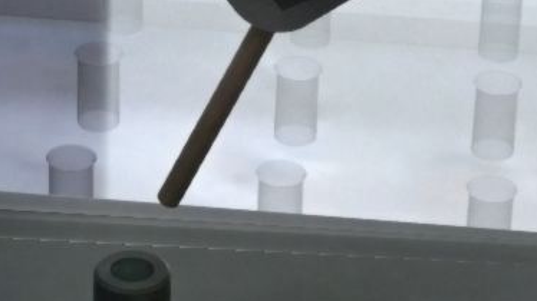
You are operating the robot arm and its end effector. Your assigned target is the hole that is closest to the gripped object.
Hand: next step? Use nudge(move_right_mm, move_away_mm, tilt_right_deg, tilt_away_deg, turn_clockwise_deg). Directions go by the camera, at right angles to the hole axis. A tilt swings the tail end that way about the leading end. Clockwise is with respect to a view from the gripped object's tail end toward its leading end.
nudge(-3.5, -6.6, -23, 4, 0)

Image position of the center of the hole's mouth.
x=132, y=269

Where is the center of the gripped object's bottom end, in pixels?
x=167, y=201

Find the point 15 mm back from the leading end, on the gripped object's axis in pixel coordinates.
x=227, y=92

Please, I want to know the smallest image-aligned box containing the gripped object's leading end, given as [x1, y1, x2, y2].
[156, 193, 178, 209]

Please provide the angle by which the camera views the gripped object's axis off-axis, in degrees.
57

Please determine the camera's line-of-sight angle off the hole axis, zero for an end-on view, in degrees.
56

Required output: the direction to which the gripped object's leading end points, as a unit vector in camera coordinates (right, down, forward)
[-0.44, 0.74, 0.52]

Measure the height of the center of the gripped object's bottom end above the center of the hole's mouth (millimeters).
4.2

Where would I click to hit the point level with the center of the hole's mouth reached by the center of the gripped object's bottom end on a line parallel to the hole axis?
x=166, y=234
